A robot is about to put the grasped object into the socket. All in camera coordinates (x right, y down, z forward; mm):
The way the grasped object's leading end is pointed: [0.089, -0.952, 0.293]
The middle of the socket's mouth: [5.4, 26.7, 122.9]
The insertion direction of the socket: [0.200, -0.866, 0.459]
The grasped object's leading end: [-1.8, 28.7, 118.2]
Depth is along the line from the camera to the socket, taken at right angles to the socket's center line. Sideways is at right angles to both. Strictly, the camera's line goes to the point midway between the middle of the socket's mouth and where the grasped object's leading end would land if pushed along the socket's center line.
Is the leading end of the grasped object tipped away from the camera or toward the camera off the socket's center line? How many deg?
toward, 11°
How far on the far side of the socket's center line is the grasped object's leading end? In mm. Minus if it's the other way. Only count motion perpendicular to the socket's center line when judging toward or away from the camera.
-3.0
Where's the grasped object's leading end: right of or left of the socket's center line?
left
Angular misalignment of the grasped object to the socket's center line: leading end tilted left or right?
left
